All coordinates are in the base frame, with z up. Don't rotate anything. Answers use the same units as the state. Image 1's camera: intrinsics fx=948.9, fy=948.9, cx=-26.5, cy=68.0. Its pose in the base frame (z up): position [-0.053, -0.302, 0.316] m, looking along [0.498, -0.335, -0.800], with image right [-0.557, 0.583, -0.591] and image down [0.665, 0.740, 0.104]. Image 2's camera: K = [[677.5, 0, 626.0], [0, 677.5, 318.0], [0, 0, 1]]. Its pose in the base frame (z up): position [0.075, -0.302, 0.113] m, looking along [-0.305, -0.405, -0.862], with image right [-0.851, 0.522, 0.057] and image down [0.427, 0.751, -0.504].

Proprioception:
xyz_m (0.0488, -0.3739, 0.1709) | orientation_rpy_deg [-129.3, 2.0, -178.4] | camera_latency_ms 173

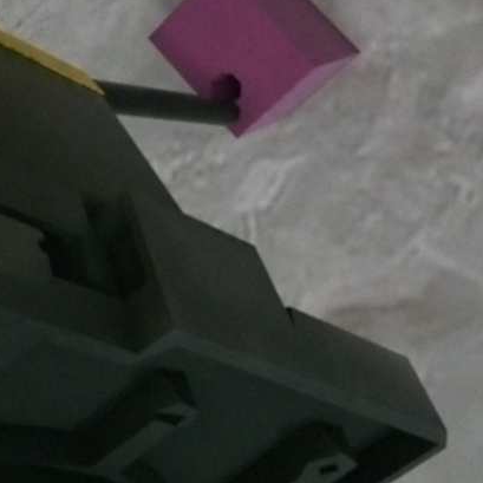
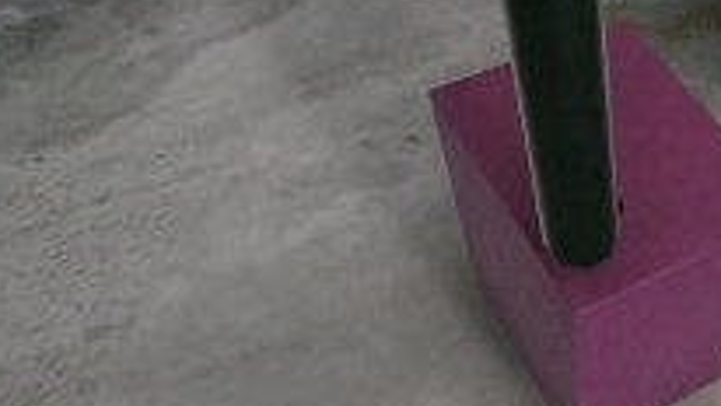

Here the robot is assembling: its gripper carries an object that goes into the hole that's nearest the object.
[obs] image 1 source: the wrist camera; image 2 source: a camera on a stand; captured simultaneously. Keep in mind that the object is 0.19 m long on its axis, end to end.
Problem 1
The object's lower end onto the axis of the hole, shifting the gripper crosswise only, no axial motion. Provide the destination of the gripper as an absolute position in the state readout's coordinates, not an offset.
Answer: (0.0452, -0.3802, 0.1709)

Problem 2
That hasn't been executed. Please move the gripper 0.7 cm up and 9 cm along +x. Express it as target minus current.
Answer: (0.0900, 0.0000, 0.0070)
